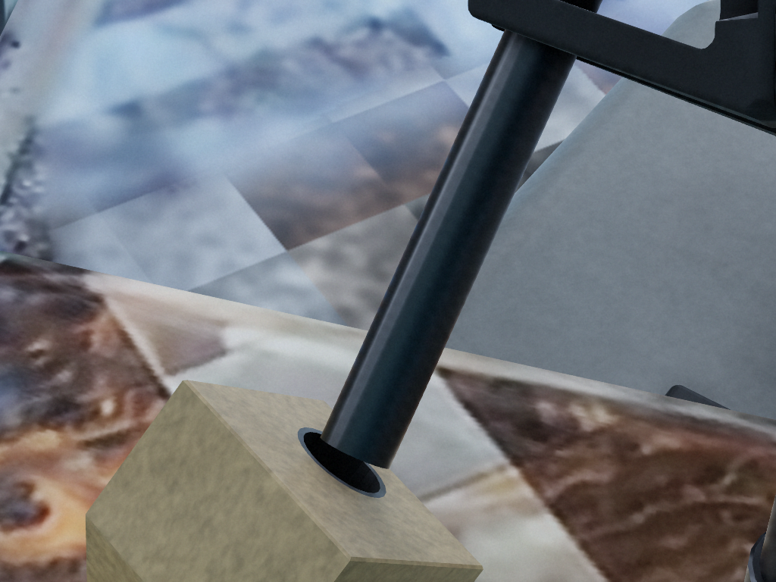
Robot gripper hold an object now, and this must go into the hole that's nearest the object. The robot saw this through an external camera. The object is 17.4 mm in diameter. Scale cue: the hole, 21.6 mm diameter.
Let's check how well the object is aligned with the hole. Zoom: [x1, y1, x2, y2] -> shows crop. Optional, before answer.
[190, 220, 540, 570]
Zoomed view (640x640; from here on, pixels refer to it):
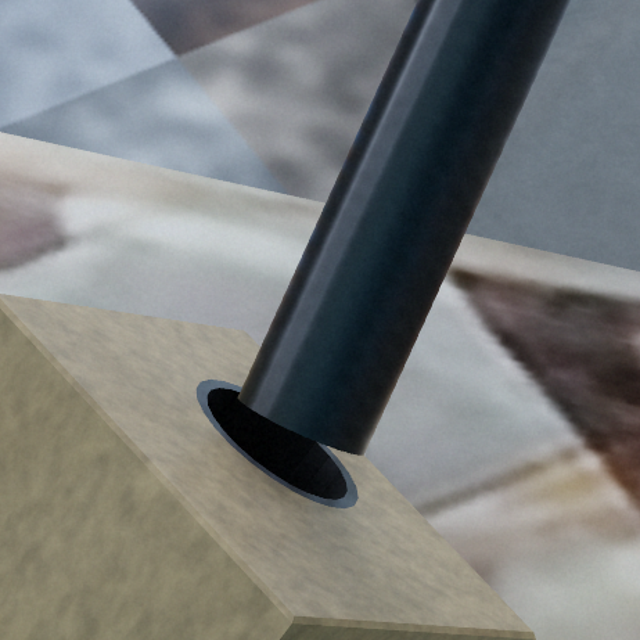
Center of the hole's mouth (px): (277, 443)
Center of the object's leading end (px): (301, 425)
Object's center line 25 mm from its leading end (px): (383, 245)
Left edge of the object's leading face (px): (237, 396)
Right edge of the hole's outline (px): (346, 495)
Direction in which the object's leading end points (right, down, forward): [-0.41, 0.91, 0.07]
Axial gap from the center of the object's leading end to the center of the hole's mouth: 5.2 mm
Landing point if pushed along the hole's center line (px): (277, 457)
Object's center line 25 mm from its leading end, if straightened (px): (416, 272)

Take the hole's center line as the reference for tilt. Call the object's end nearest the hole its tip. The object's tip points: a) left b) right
b

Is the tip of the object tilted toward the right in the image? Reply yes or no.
yes

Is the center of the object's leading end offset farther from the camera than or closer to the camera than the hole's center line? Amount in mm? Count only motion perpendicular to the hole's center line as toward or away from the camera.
4.3 mm closer

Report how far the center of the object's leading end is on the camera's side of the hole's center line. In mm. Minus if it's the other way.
4.3

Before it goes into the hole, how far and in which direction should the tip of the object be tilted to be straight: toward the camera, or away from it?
10° away from the camera
